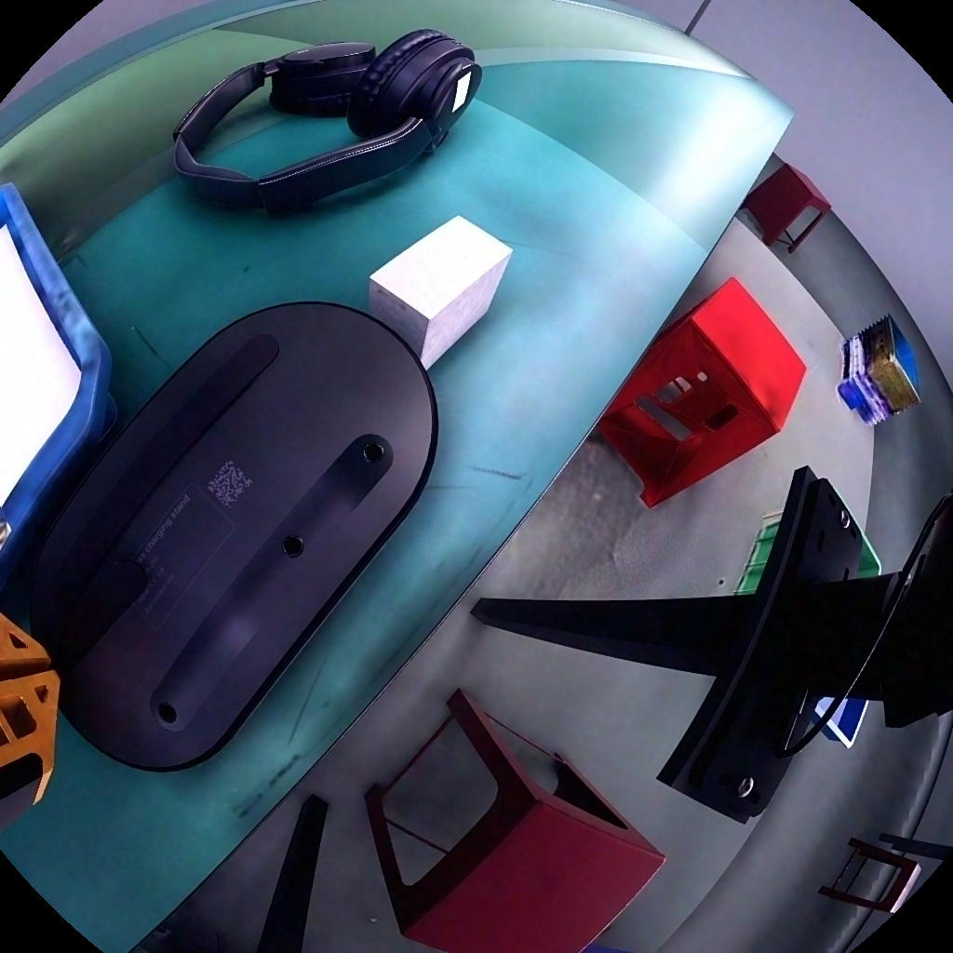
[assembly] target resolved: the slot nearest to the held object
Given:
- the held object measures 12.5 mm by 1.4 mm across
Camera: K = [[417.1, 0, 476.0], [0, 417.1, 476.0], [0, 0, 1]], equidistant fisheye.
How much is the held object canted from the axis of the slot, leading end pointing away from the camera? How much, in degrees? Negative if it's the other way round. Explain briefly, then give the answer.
If it were straight, the held object would be seen about 109° from end-on
It's seen about 112° from end-on
Its tail end leans 112 - 109 = 3° away from the camera, so its leading end points towards the camera
Answer: -3

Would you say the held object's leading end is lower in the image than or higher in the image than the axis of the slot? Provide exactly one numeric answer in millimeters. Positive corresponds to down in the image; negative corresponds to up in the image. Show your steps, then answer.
Leading end at (141, 567), slot at (391, 299)
Gap along the axis ≈ 115.9 mm
Pushed straight in, it lands at (392, 300)
Its miss has a component of 1.3 px down in the image
Scale that way ≈ 2.86 px/mm
Offset = 1.3 / 2.86 = 0.5 mm
Answer: 0.5

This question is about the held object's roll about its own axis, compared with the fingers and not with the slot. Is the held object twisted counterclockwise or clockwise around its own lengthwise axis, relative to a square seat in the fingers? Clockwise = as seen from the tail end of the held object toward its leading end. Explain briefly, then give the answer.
Across its leading end, its midline runs from (132, 557) to (150, 577)
Square in the fingers, that would run from (134, 556) to (148, 578)
So it's rolled about 28° clockwise
Answer: clockwise

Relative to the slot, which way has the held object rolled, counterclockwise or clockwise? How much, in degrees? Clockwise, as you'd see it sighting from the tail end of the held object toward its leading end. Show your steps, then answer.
Across its leading end, its midline runs from (132, 557) to (150, 577)
Matched to the slot, that would run from (134, 556) to (148, 578)
So it's rolled about 28° clockwise
Answer: 28° clockwise
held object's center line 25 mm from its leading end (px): (93, 617)
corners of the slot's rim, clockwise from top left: (377, 287), (406, 307), (405, 311), (377, 291)
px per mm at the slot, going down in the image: 2.9
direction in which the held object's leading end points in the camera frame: [0.70, -0.62, 0.36]
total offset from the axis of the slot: 0.5 mm
